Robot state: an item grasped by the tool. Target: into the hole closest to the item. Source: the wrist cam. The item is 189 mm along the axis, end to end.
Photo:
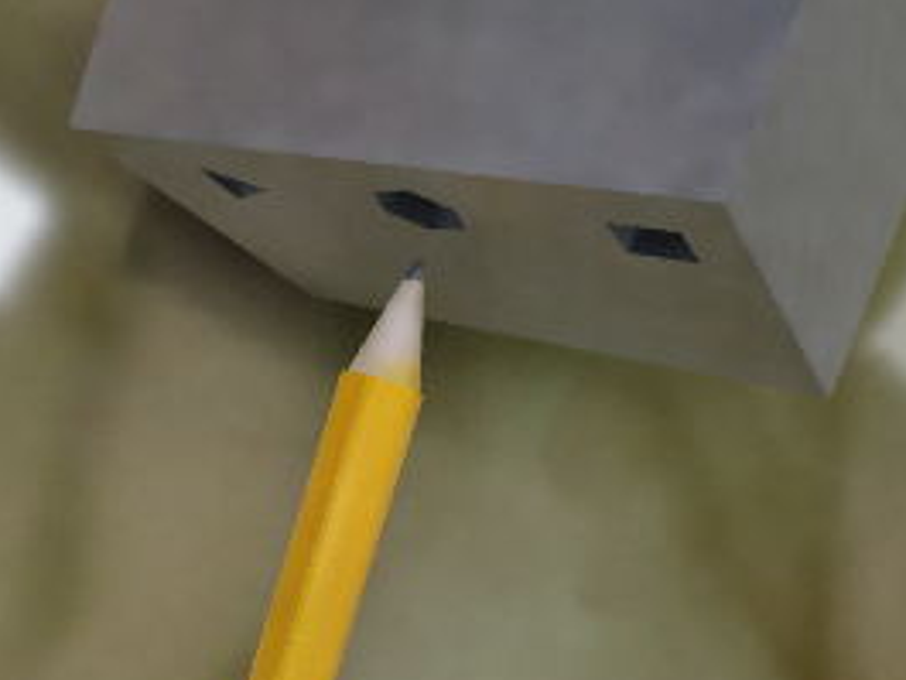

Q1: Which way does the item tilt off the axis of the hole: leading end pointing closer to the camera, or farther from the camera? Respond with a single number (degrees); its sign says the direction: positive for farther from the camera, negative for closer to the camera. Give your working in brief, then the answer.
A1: If it were straight, the item would be seen about 76° from end-on
It's seen about 77° from end-on
Its rear end leans 77 - 76 = 1° farther from the camera, so its leading end points closer to the camera
Final answer: -1

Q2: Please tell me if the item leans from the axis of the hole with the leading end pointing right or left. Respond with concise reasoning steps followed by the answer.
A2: Leading end at [420, 261]
30 mm back along its center line: [322, 580]
If it were straight, that would be at [310, 576]
The difference has a component of 13.1 px right
At about 10.7 px/mm, that's 13.1 / 10.7 = 1.2 mm
Its rear end leans asin(1.2 / 30) = 2° that way, so its leading end points left
Final answer: Left

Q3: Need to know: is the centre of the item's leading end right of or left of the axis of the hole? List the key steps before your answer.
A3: Leading end at [420, 261], hole at [419, 211]
Gap along the axis ≈ 4.3 mm
Pushed straight in, it lands at [436, 214]
Its miss has a component of 17.6 px right
Scale that way ≈ 11.1 px/mm
Offset = 17.6 / 11.1 = 1.6 mm
Final answer: Right

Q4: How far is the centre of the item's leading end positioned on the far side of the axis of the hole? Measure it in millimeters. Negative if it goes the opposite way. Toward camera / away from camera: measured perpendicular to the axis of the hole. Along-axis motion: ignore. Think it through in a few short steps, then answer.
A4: Leading end at [420, 261], hole at [419, 211]
Gap along the axis ≈ 4.3 mm
Pushed straight in, it lands at [436, 214]
Its miss has a component of 2.7 px closer to the camera
Scale that way ≈ 3.35 px/mm
Offset = 2.7 / 3.35 = 0.8 mm
Final answer: -0.8
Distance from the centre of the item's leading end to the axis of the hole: 1.8 mm
